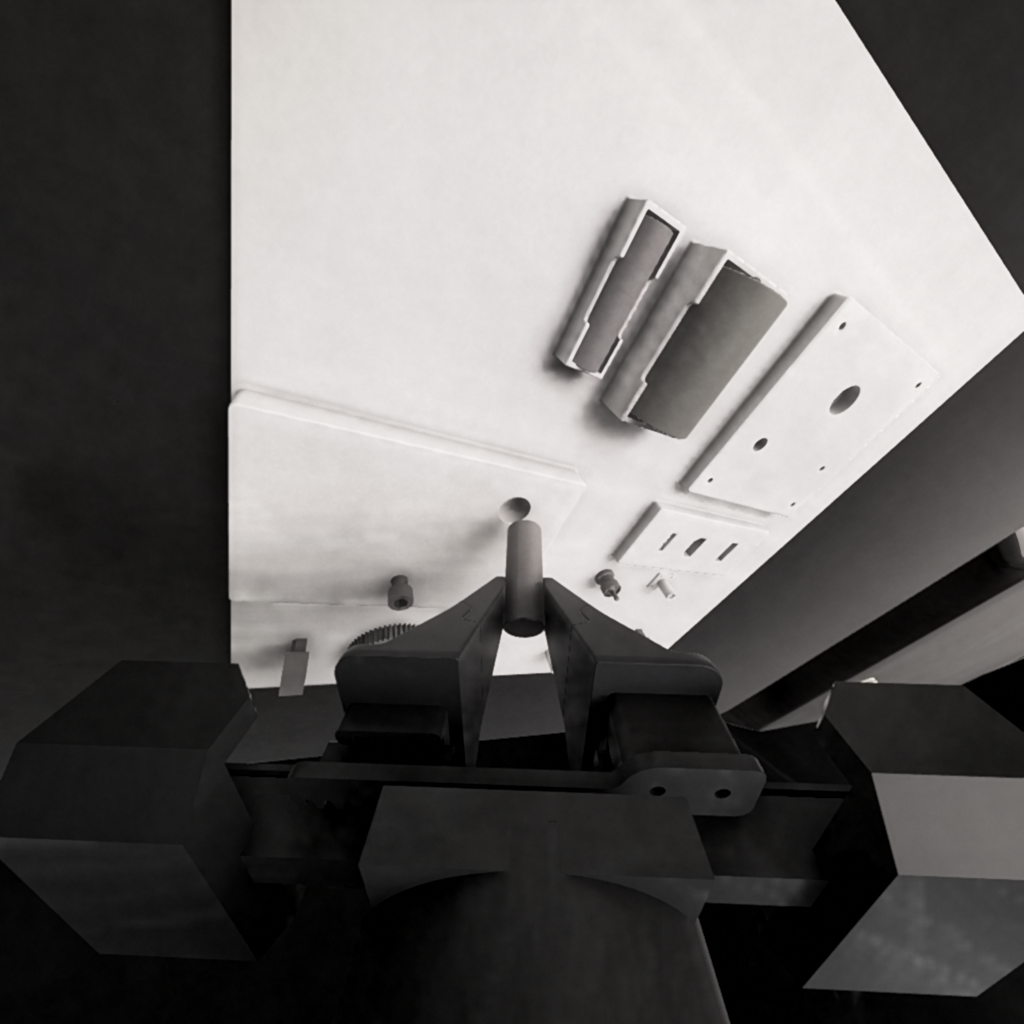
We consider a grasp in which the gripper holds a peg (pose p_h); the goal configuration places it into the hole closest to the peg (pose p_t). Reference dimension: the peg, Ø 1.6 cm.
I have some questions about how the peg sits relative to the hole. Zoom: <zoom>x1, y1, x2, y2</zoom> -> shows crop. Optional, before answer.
<zoom>410, 420, 630, 640</zoom>
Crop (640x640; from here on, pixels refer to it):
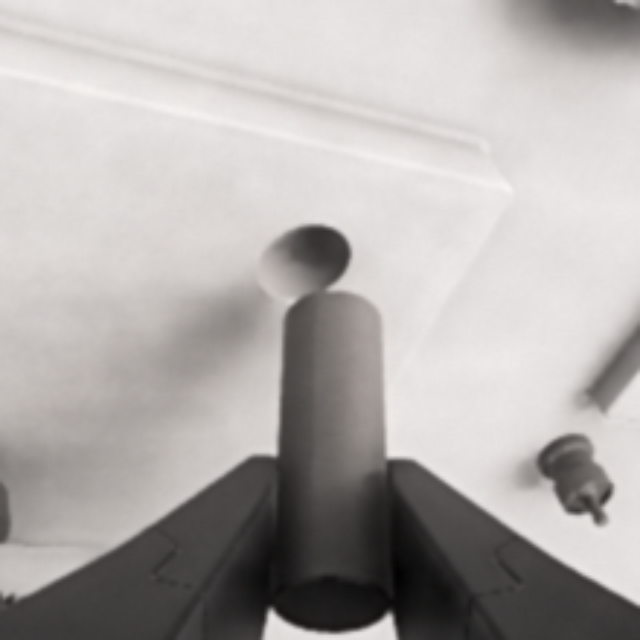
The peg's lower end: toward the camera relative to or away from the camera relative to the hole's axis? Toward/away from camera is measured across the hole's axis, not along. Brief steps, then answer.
Leading end at (333, 321), hole at (304, 263)
Gap along the axis ≈ 17.3 mm
Pushed straight in, it lands at (304, 252)
Its miss has a component of 9.8 px toward the camera
Scale that way ≈ 4.17 px/mm
Offset = 9.8 / 4.17 = 2.4 mm
So: toward
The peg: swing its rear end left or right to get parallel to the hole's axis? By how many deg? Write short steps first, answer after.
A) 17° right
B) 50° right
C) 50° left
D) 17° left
Leading end at (333, 321)
30 mm back along its center line: (331, 481)
If it were straight, that would be at (393, 466)
The difference has a component of 62.5 px left
At about 7.07 px/mm, that's 62.5 / 7.07 = 8.8 mm
Its rear end leans asin(8.8 / 30) = 17° that way, so its leading end points right
So: A
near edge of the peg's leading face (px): (319, 288)
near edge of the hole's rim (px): (290, 229)
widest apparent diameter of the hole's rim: 96 px
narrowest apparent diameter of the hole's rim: 69 px
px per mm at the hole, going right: 5.8
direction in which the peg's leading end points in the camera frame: [0.03, -0.72, 0.69]
